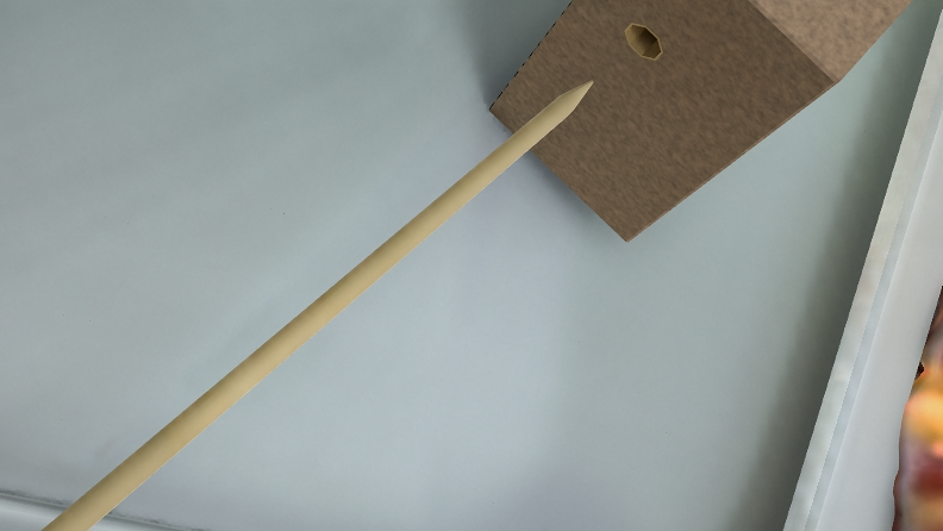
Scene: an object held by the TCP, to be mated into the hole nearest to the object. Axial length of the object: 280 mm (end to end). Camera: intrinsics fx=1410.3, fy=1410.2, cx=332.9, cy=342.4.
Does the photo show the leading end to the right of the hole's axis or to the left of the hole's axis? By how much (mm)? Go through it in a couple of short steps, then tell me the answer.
Leading end at (592, 81), hole at (643, 41)
Gap along the axis ≈ 15.0 mm
Pushed straight in, it lands at (636, 36)
Its miss has a component of 8.8 px to the left
Scale that way ≈ 4.77 px/mm
Offset = 8.8 / 4.77 = 1.8 mm
So: Left, 1.8 mm

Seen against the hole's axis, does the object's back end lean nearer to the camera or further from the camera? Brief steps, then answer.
If it were straight, the object would be seen about 58° from end-on
It's seen about 36° from end-on
Its back end leans 58 - 36 = 22° nearer to the camera, so its leading end points further from the camera
So: Nearer
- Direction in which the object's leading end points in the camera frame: [0.58, -0.51, 0.63]
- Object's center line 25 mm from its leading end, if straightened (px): (516, 159)
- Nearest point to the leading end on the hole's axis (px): (599, 86)
